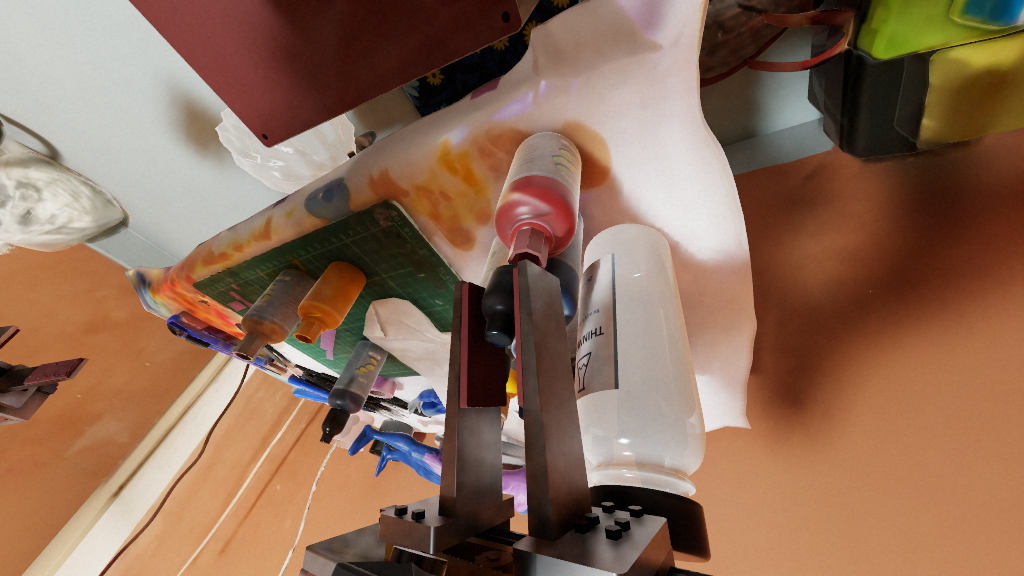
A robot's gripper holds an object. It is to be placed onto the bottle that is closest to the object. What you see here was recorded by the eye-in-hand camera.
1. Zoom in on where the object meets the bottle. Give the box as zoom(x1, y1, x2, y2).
zoom(460, 240, 590, 370)
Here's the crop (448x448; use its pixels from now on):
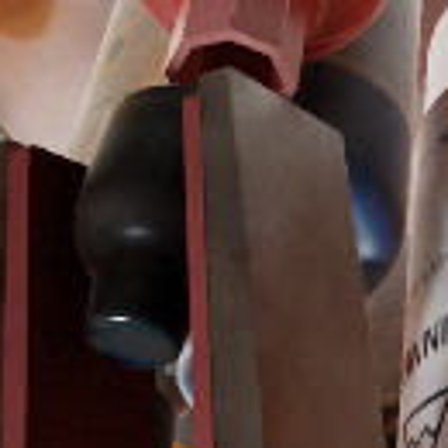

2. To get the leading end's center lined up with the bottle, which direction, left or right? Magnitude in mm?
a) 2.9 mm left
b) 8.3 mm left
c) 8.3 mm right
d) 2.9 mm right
d

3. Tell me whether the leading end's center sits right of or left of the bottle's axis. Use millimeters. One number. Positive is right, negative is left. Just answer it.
-2.9

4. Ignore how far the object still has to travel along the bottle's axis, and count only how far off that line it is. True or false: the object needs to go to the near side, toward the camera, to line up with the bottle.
True

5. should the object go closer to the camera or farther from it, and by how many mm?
closer to the camera, 5.5 mm

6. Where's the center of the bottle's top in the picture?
(229,79)

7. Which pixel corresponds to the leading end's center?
(188,142)

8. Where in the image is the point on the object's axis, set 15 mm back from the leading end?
(159,252)

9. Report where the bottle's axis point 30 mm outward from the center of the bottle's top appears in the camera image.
(182,305)

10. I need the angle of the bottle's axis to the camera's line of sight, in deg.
45.6

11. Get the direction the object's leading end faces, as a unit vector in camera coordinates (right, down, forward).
[0.20, -0.76, 0.61]

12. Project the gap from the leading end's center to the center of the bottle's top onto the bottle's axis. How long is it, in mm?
5.5 mm

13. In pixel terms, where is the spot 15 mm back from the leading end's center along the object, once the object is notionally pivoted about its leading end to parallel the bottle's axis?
(163,250)

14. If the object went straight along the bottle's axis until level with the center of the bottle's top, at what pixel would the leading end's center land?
(196,106)
